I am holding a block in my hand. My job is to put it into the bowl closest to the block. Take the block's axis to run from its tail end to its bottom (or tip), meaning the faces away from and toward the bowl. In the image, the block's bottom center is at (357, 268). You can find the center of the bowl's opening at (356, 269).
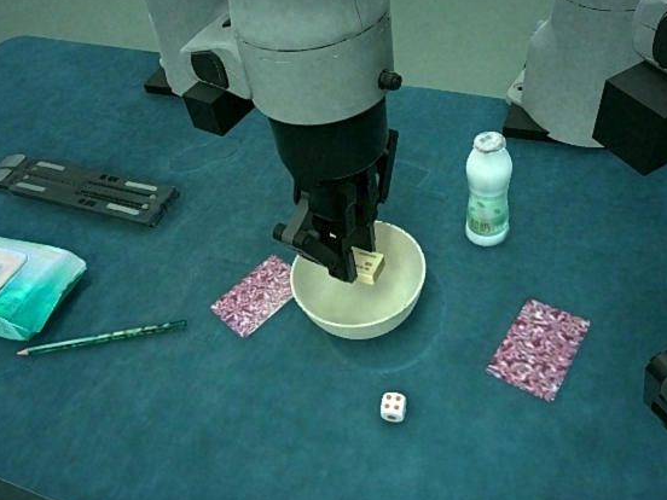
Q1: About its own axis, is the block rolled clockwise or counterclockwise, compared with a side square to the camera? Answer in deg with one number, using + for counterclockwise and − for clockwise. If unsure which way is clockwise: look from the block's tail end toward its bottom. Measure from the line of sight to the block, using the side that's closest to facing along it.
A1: -35
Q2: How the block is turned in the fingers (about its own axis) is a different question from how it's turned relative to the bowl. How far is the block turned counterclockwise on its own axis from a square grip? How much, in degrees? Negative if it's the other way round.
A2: 6
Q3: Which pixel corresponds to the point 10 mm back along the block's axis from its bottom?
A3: (355, 261)
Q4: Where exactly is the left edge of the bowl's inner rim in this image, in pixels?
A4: (292, 282)
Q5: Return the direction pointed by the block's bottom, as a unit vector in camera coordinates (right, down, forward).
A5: [0.16, 0.64, 0.75]
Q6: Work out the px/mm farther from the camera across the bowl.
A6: 0.9
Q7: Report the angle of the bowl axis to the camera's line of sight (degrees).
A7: 39
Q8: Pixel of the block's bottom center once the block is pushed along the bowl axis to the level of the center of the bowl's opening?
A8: (357, 270)
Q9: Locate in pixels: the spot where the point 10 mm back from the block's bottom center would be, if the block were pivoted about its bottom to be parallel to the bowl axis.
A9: (355, 261)
